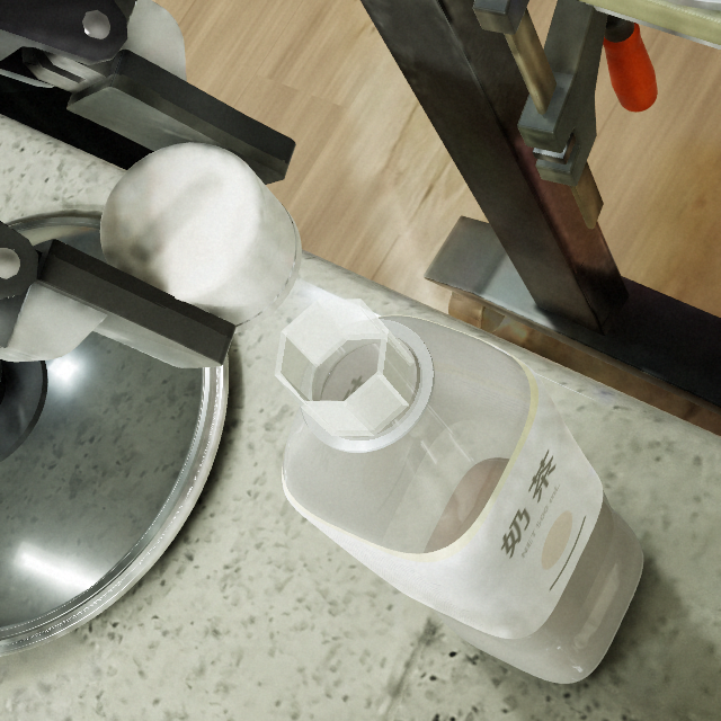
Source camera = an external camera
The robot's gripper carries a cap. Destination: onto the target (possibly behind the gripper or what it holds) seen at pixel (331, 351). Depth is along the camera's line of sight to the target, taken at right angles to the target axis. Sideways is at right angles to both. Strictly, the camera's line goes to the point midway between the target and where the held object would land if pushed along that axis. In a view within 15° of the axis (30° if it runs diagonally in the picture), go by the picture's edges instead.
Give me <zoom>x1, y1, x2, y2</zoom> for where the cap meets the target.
<zoom>70, 60, 500, 490</zoom>
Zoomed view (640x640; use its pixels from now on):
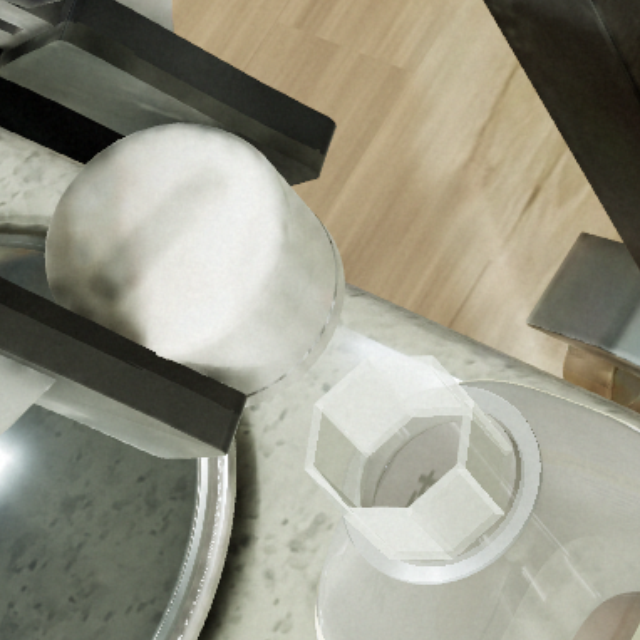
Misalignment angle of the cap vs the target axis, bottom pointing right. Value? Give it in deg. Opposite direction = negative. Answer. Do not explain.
0
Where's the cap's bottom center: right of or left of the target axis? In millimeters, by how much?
Left, 3.4 mm
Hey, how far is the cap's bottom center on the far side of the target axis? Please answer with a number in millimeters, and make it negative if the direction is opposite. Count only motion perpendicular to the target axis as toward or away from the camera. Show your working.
Bottom at (228, 299), target at (388, 434)
Gap along the axis ≈ 36.4 mm
Pushed straight on, it lands at (334, 411)
Its miss has a component of 53.6 px away from the camera
Scale that way ≈ 5.92 px/mm
Offset = 53.6 / 5.92 = 9.1 mm
So: 9.1
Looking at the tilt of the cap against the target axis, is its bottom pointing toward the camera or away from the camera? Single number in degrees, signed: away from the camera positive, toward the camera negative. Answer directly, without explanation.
9
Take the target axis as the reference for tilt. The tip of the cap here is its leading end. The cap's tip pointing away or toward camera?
away
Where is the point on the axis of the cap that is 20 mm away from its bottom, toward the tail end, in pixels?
(173, 242)
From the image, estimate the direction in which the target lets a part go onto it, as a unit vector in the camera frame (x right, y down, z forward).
[0.33, 0.38, 0.86]
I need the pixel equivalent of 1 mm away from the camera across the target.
6.0
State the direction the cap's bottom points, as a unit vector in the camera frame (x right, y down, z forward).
[0.23, 0.28, 0.93]
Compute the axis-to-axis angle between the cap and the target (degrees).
9 degrees
